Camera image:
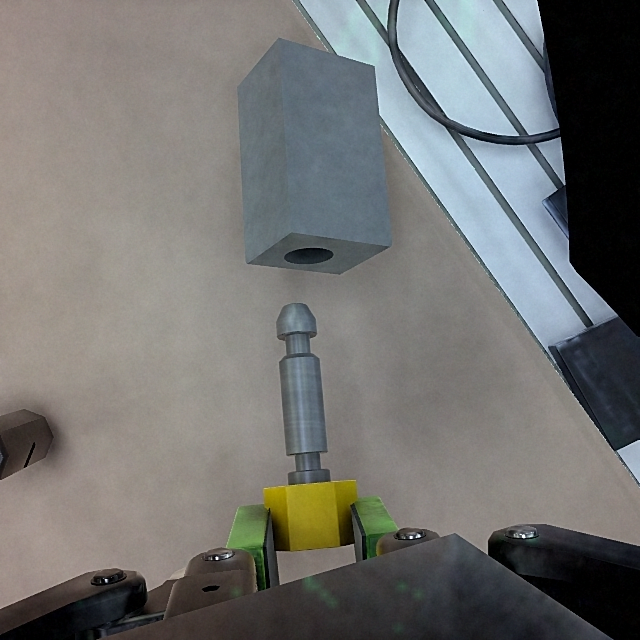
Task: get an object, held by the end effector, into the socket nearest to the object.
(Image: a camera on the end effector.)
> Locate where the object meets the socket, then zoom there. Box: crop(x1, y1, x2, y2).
crop(150, 170, 430, 450)
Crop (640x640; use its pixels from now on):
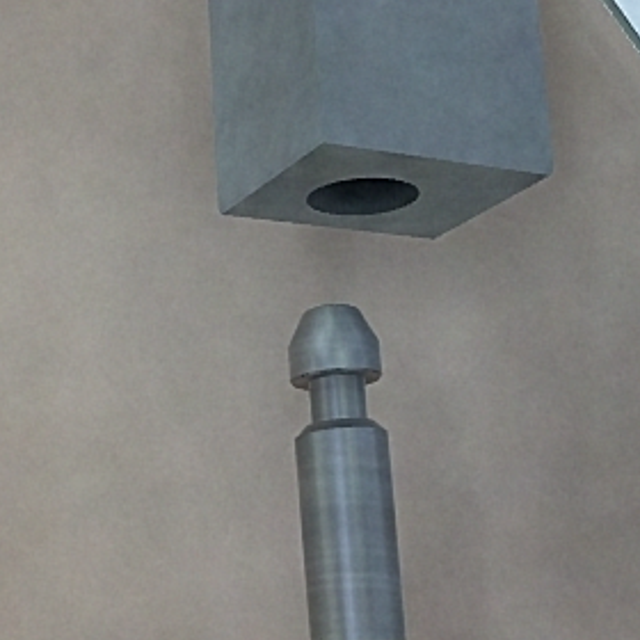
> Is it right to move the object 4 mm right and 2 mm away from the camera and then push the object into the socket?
Yes. It's already straight, so go ahead.
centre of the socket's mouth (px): (363, 197)
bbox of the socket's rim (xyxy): [306, 177, 419, 215]
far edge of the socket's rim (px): (363, 215)
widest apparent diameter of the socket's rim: 114 px
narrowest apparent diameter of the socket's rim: 37 px
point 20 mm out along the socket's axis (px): (375, 372)
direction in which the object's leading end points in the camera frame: [-0.09, -0.97, 0.23]
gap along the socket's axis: 13 mm
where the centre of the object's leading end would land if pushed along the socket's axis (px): (322, 193)
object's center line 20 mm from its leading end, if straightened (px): (342, 494)
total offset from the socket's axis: 5 mm
